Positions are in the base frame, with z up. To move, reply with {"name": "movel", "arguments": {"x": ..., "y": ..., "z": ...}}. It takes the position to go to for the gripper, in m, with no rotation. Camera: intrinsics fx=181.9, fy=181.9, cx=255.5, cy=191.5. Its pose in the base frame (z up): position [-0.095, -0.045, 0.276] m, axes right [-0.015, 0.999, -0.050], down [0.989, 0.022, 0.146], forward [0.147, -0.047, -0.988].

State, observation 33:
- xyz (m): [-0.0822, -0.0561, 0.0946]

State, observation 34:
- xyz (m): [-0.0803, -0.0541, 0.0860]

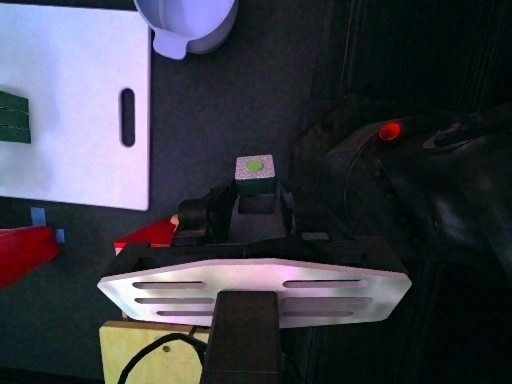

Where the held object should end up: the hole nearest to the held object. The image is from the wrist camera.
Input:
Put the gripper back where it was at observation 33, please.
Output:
{"name": "movel", "arguments": {"x": -0.0822, "y": -0.0561, "z": 0.0946}}
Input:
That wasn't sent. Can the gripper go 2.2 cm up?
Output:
{"name": "movel", "arguments": {"x": -0.0803, "y": -0.0541, "z": 0.1080}}
